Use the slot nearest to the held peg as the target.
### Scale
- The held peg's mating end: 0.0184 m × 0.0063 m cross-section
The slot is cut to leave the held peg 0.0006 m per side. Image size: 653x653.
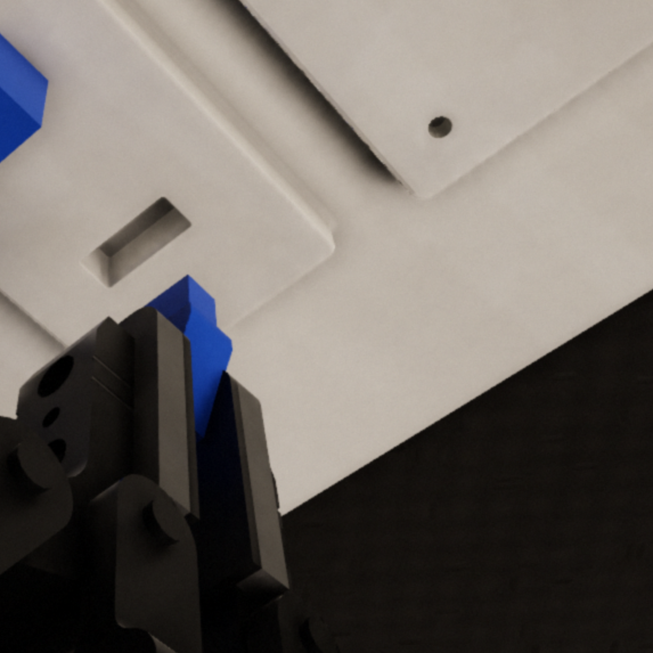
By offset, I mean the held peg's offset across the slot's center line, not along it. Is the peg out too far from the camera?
No
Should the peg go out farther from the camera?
Yes
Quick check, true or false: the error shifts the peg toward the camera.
True
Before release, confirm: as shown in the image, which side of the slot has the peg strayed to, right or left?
Right
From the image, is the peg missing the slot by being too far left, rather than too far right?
No
